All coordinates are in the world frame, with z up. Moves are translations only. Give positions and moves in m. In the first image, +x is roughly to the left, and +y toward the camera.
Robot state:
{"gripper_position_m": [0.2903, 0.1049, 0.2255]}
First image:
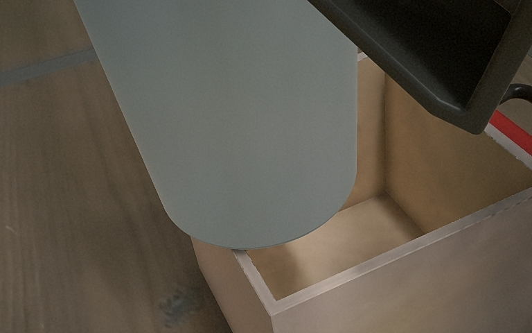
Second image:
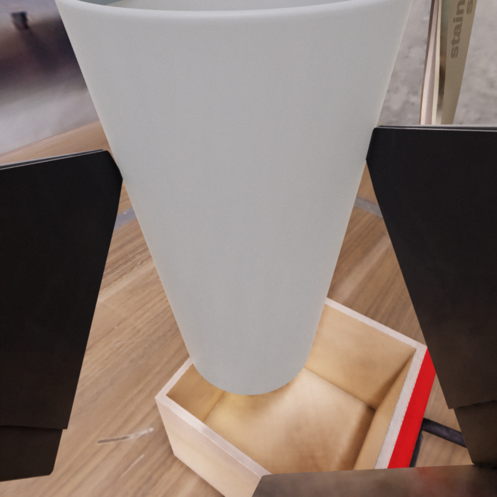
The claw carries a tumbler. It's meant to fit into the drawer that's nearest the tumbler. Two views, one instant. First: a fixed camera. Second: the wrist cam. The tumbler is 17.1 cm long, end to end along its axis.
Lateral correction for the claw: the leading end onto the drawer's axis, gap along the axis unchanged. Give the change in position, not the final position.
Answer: [-0.0324, -0.0093, 0.0000]
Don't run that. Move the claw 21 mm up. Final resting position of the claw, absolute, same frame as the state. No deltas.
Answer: [0.2903, 0.1049, 0.2465]
